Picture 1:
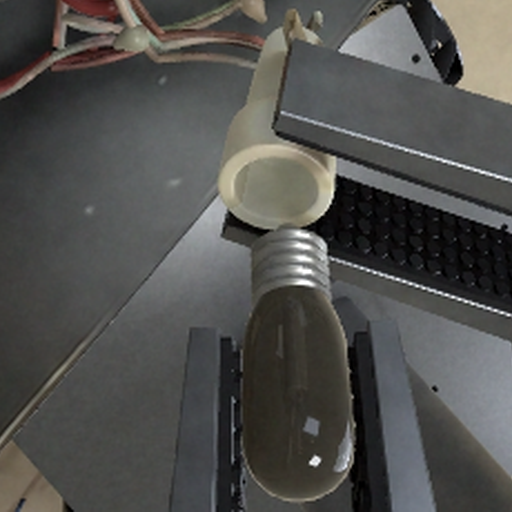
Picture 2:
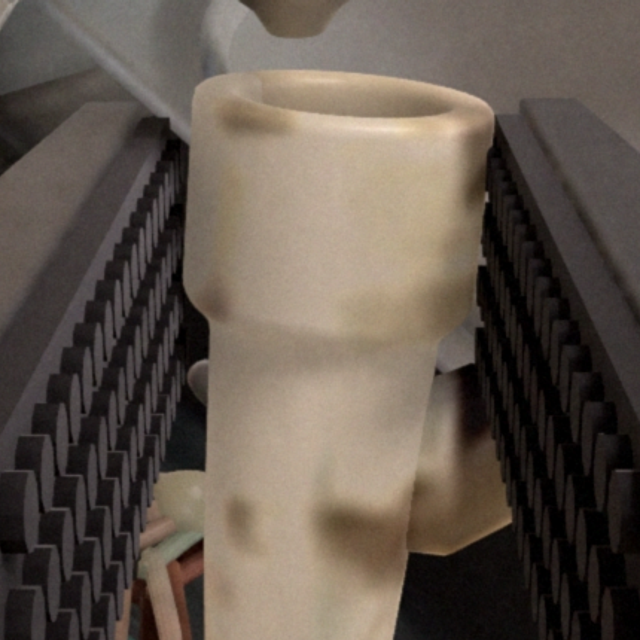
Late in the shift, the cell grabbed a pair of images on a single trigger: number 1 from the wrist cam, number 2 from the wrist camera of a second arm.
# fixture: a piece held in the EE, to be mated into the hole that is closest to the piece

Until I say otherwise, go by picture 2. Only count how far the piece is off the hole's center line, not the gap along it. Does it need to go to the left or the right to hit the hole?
right

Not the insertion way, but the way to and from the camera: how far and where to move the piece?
4 mm farther from the camera

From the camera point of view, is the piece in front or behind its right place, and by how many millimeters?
In front, 4 mm

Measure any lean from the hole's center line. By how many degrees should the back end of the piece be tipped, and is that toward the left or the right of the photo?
4.9°, toward the right.

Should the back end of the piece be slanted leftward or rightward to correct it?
It should be slanted rightward.

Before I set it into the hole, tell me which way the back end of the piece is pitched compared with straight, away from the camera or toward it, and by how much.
Toward the camera by 9.3°
